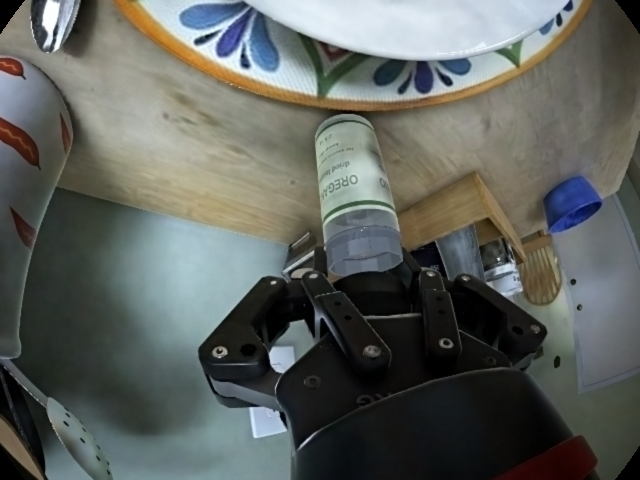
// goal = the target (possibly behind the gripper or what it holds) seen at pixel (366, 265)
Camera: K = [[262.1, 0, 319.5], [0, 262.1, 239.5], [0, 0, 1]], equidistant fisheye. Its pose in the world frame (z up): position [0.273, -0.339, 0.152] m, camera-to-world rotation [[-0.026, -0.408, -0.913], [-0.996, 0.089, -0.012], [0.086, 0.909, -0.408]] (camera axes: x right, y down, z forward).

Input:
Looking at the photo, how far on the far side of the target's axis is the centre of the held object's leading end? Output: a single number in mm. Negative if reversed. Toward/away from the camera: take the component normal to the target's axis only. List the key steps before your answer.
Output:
Leading end at [365, 300], target at [366, 265]
Gap along the axis ≈ 18.9 mm
Pushed straight on, it lands at [361, 270]
Its miss has a component of 4.2 px away from the camera
Scale that way ≈ 0.49 px/mm
Offset = 4.2 / 0.49 = 8.6 mm
Answer: 8.6
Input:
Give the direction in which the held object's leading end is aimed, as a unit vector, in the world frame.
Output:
[-0.46, -0.05, -0.89]
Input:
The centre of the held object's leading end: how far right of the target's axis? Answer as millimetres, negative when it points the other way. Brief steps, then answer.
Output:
Leading end at [365, 300], target at [366, 265]
Gap along the axis ≈ 18.9 mm
Pushed straight on, it lands at [361, 270]
Its miss has a component of 6.0 px left
Scale that way ≈ 1.67 px/mm
Offset = 6.0 / 1.67 = 3.6 mm
Answer: -3.6
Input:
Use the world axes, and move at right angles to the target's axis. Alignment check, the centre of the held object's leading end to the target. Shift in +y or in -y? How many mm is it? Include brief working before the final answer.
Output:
Move right ≈ 3.6 mm, along [0.17, -0.98, 0.00]
Move away from the camera ≈ -8.7 mm, along [-0.98, -0.17, 0.00]
y: 3.6 × -0.98 + -8.7 × -0.17 = -2.0 mm
Answer: 2.0 mm -y
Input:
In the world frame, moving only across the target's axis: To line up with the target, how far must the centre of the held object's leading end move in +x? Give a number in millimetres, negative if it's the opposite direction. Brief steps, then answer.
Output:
Move right ≈ 3.6 mm, along [0.17, -0.98, 0.00]
Move away from the camera ≈ -8.7 mm, along [-0.98, -0.17, 0.00]
x: 3.6 × 0.17 + -8.7 × -0.98 = 9.1 mm
Answer: 9.1
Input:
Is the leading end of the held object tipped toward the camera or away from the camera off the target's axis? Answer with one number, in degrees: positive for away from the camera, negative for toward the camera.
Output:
28
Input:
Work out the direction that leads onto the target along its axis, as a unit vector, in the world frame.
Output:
[0.00, 0.00, -1.00]
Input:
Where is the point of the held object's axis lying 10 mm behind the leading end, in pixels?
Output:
[367, 314]
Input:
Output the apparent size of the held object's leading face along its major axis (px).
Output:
85
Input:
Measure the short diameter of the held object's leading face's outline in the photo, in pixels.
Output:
52
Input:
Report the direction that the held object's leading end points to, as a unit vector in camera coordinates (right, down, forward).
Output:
[-0.02, -0.62, 0.78]
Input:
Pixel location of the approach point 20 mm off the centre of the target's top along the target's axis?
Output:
[371, 299]
